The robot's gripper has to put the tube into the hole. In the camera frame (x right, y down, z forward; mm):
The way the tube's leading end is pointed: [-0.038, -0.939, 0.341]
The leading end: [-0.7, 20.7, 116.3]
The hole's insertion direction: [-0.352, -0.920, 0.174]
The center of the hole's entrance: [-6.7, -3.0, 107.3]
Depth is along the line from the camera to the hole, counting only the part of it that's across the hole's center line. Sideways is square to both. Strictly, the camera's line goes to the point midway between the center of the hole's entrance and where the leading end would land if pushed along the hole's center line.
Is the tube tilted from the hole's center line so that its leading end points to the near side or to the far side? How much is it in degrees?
Far side, 9.8°
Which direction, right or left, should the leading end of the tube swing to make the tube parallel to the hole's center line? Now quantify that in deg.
Left, 18.1°
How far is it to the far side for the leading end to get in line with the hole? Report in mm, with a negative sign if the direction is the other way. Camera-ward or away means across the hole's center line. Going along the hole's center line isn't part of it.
-13.3
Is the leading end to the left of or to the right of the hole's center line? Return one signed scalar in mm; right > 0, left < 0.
-2.2
